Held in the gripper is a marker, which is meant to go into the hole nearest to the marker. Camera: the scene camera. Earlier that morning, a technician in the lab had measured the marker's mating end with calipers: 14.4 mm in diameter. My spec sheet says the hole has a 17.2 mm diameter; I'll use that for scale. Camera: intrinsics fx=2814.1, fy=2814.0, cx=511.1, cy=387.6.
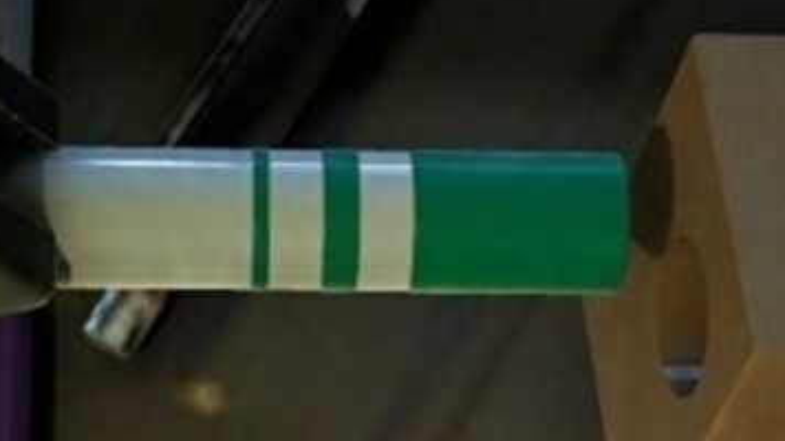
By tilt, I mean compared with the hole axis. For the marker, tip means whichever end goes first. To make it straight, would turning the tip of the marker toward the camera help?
No
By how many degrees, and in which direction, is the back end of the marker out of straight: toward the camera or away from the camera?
8°, away from the camera
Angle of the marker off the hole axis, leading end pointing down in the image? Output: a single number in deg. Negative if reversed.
0
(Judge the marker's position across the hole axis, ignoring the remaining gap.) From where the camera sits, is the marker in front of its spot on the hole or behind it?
in front
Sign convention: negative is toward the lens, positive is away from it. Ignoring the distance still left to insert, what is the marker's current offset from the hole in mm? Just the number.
-2.7
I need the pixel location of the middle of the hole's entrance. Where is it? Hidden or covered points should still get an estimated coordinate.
(682, 317)
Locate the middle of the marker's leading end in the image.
(619, 223)
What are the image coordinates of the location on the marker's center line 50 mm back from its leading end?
(130, 217)
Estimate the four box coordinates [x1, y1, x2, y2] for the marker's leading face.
[609, 153, 630, 293]
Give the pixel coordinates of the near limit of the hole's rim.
(708, 318)
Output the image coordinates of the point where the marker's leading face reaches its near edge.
(630, 222)
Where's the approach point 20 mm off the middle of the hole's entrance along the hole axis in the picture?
(497, 317)
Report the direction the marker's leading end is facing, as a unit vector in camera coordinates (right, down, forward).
[0.99, 0.01, 0.11]
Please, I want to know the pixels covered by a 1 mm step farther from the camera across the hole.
2.9
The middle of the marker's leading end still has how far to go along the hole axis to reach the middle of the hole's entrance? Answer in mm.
7.8 mm
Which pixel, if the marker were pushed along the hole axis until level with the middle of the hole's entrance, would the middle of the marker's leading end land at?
(690, 224)
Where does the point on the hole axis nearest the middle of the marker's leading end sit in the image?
(611, 317)
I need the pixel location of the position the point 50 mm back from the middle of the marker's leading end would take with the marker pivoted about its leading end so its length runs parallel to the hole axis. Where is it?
(134, 221)
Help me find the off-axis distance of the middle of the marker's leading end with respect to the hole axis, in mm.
10.1 mm
